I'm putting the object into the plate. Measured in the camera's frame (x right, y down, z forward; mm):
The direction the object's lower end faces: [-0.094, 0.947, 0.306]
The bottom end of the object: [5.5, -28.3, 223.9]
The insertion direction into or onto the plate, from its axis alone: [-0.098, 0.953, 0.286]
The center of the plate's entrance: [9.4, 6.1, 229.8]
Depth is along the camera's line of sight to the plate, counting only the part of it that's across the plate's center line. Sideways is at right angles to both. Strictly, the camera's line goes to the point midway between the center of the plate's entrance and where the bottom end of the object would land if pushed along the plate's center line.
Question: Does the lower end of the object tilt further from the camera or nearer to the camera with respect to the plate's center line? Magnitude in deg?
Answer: Further, 1°
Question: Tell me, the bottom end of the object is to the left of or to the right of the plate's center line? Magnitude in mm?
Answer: Left, 7 mm
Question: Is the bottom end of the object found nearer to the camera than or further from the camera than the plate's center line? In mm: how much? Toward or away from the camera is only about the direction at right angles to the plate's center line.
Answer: Further, 4 mm
